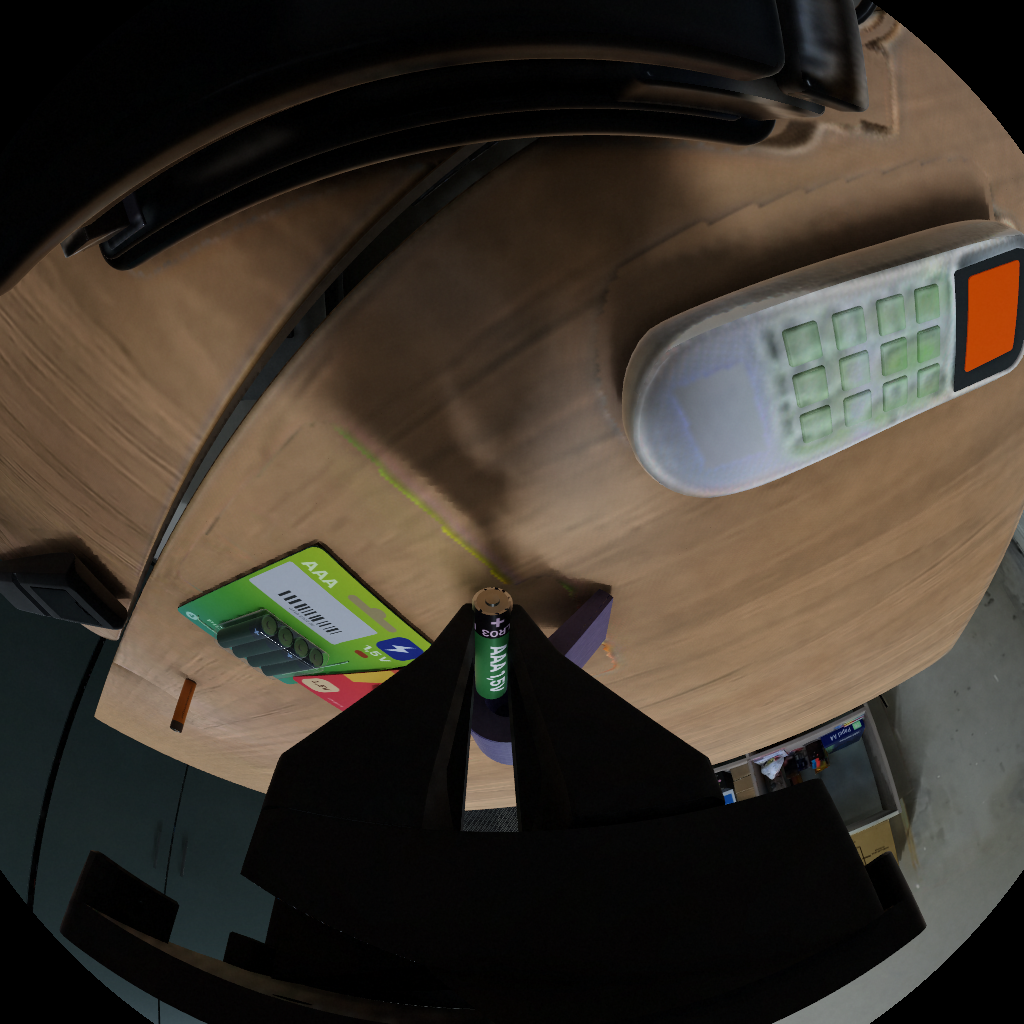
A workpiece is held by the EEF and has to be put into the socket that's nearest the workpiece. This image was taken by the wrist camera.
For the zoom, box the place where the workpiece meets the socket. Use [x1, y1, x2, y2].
[430, 630, 560, 760]
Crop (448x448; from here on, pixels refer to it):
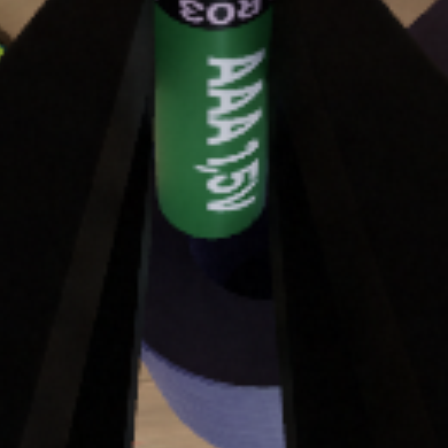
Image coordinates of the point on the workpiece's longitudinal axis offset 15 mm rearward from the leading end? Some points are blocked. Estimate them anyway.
(212, 110)
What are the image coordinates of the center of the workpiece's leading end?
(211, 194)
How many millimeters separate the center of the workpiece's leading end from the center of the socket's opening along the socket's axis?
3.8 mm
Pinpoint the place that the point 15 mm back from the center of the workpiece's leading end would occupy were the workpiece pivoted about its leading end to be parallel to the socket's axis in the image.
(190, 128)
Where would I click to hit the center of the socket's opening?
(268, 223)
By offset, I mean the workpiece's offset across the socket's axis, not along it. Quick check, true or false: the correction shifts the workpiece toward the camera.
True
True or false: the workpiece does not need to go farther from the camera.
True
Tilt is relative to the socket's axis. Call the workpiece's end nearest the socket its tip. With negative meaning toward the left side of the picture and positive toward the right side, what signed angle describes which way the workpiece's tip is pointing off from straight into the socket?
-8°
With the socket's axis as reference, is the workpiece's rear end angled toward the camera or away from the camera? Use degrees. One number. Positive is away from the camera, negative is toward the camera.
+5
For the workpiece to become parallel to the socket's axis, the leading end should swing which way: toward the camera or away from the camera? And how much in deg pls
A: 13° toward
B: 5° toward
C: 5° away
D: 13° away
C
